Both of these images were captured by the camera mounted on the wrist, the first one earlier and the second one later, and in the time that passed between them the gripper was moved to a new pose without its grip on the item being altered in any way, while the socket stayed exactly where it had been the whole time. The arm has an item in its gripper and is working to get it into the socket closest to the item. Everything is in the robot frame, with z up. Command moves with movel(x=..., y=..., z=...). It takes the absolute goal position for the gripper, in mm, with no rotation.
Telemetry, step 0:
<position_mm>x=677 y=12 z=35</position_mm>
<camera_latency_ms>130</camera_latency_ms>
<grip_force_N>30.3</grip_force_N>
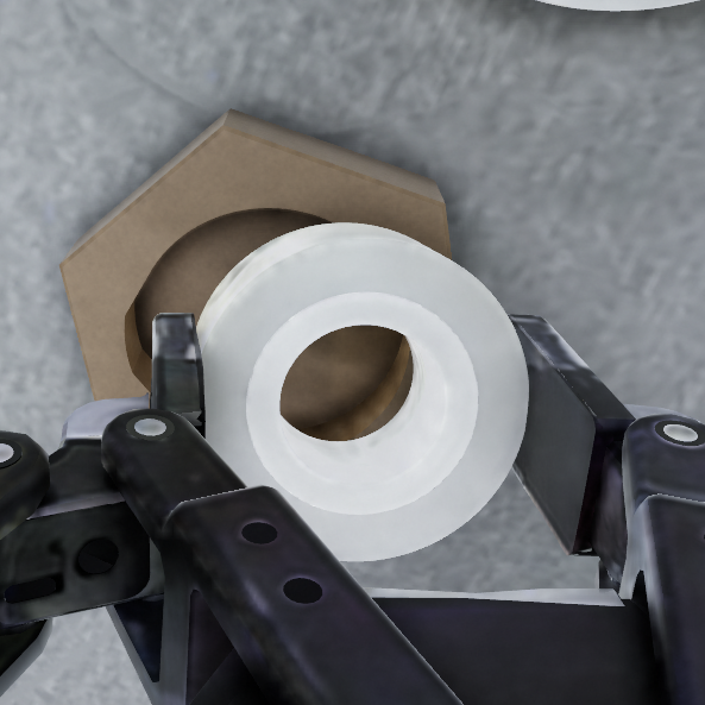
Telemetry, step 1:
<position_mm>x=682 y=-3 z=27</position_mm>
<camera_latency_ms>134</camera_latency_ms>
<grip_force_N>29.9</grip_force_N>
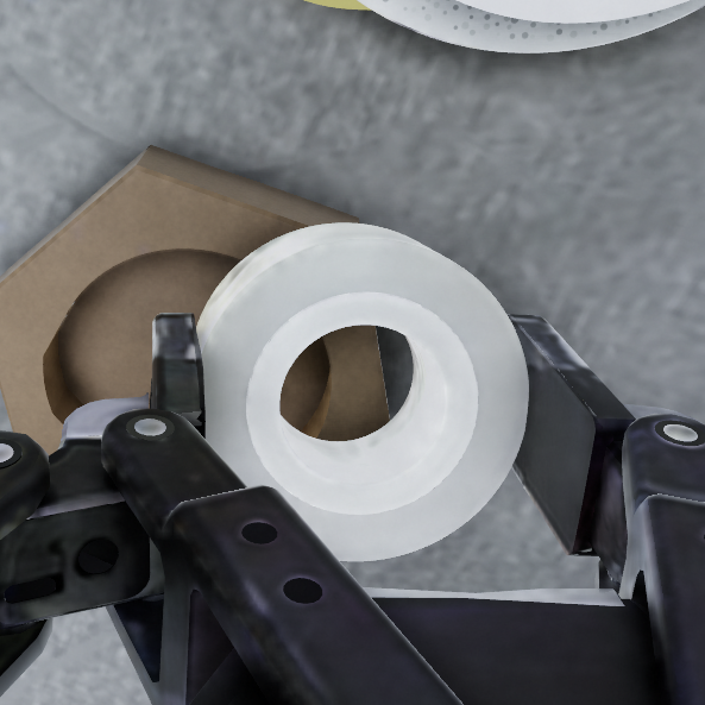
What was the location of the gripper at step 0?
x=677 y=12 z=35
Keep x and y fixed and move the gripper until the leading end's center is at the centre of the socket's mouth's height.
movel(x=682, y=-3, z=17)
